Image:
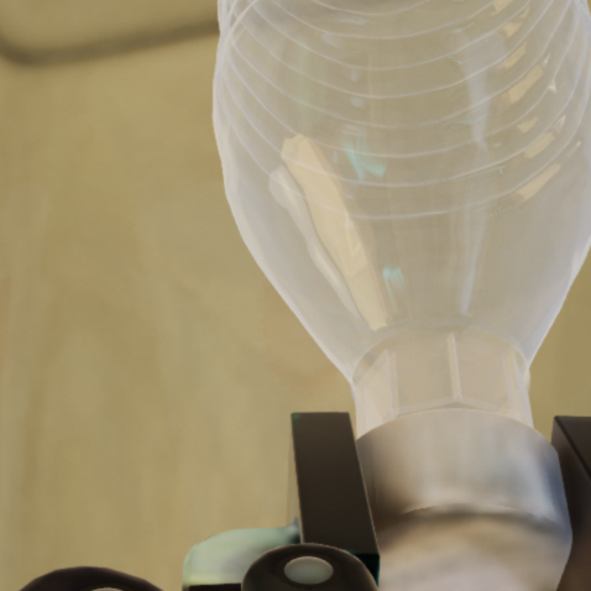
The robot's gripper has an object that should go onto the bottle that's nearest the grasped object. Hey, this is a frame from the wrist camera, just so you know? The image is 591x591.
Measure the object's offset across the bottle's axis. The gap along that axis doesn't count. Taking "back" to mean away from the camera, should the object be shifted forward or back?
back
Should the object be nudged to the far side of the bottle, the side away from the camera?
Yes
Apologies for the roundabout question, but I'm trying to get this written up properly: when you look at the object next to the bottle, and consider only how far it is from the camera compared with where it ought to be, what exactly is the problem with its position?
It's too close to the camera
